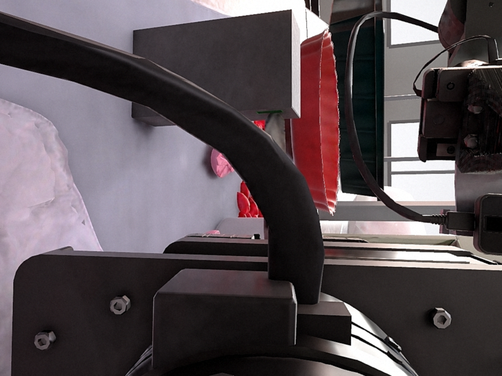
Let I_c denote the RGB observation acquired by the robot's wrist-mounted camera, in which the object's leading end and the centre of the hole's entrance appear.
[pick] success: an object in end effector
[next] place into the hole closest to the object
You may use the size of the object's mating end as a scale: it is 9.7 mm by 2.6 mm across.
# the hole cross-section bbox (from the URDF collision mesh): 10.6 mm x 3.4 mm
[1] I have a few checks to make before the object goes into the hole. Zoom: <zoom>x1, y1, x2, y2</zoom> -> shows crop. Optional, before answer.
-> <zoom>240, 80, 340, 180</zoom>
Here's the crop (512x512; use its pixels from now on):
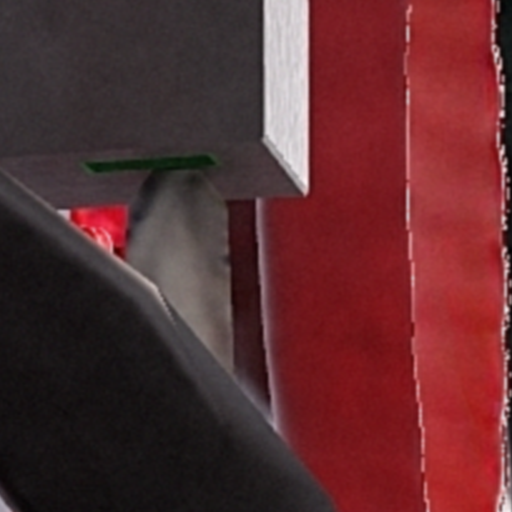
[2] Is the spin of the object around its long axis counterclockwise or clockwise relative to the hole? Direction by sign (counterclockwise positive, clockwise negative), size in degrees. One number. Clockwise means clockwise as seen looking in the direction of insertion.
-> -13.4
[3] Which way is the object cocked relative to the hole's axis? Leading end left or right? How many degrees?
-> Left, 0.4 degrees
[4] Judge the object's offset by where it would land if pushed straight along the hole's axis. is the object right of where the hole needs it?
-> yes
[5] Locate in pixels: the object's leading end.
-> (176, 171)
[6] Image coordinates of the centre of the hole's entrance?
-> (150, 163)
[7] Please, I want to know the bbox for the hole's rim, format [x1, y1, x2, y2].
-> [83, 155, 216, 172]
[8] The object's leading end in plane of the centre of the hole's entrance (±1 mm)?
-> Yes
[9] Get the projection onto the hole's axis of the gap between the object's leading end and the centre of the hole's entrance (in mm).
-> 0.3 mm
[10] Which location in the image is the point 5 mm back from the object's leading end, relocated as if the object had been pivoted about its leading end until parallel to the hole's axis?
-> (176, 230)
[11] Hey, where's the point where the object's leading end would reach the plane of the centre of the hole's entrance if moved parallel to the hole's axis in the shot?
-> (176, 167)
